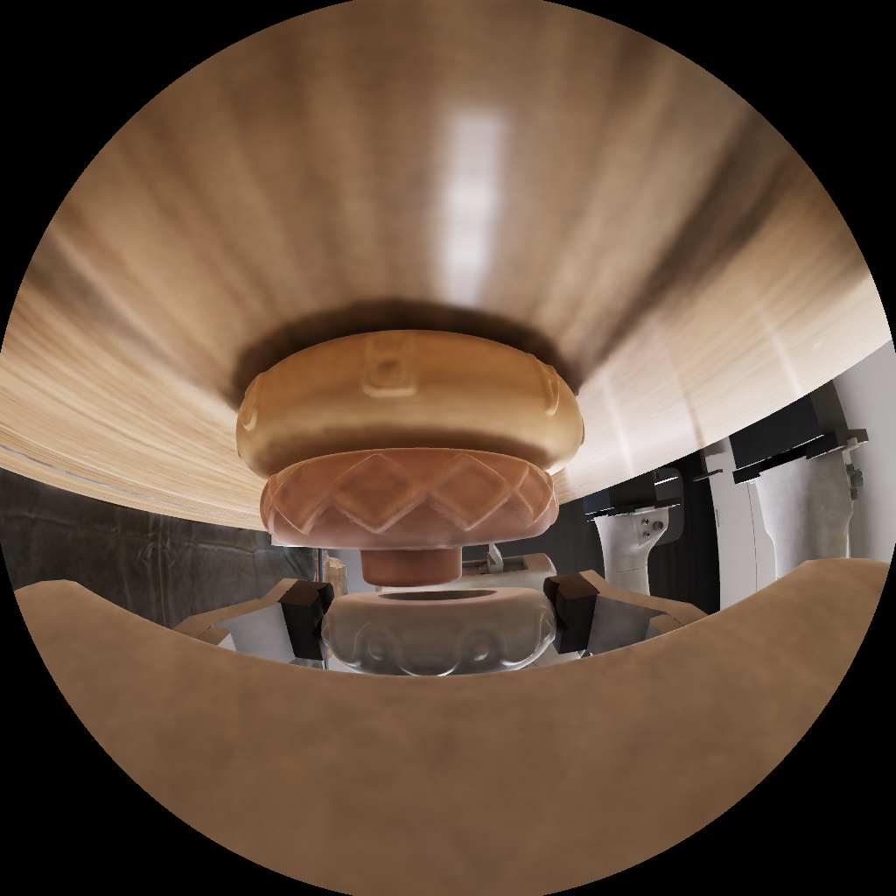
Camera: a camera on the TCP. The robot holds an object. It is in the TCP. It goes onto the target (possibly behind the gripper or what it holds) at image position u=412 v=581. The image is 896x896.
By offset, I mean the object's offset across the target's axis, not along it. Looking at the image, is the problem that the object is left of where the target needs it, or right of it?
It's right of it.
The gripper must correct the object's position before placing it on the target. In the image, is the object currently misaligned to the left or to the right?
To the right
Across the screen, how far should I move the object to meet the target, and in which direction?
6 mm to the left
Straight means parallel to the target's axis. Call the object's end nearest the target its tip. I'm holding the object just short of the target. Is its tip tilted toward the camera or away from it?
Away from the camera.
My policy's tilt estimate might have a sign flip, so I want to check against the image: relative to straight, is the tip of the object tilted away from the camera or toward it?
The tip is tilted away from the camera.
